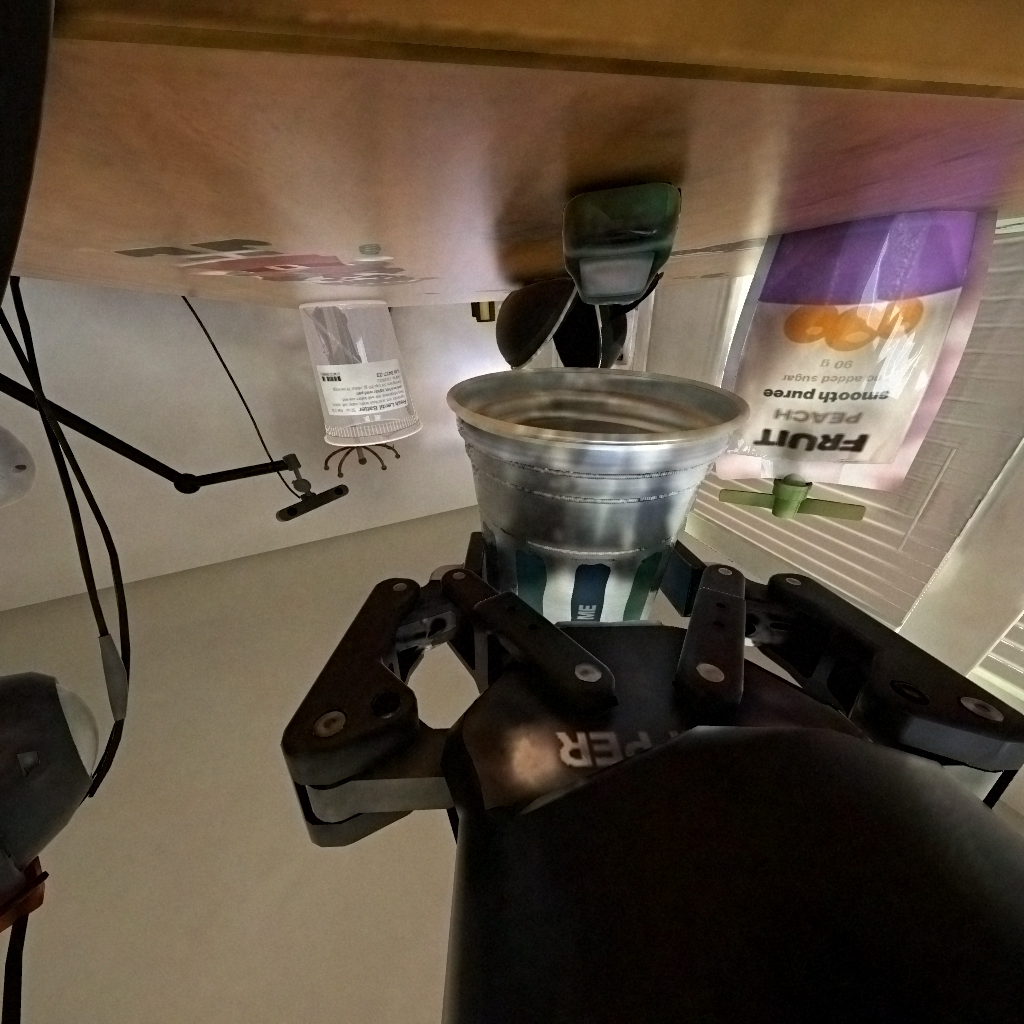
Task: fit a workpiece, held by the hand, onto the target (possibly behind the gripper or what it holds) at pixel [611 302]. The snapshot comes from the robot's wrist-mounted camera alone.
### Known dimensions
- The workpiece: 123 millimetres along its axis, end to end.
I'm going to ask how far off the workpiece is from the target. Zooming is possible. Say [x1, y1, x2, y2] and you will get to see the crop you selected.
[370, 160, 890, 680]
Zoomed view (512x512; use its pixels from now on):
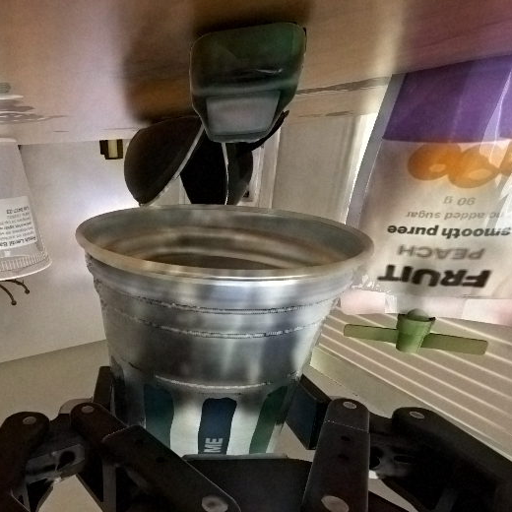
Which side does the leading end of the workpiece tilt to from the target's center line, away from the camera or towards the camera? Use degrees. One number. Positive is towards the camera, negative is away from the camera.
1
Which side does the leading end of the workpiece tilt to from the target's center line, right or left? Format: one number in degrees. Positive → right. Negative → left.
4
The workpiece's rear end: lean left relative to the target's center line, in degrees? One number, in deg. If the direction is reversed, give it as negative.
4
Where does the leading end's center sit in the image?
(215, 225)
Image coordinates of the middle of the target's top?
(237, 140)
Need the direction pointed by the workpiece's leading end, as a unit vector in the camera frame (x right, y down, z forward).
[0.00, -0.86, -0.51]
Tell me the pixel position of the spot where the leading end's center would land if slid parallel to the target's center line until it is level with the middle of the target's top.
(219, 141)
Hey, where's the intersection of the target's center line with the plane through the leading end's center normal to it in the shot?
(231, 225)
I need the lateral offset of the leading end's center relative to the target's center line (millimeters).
5.5 mm
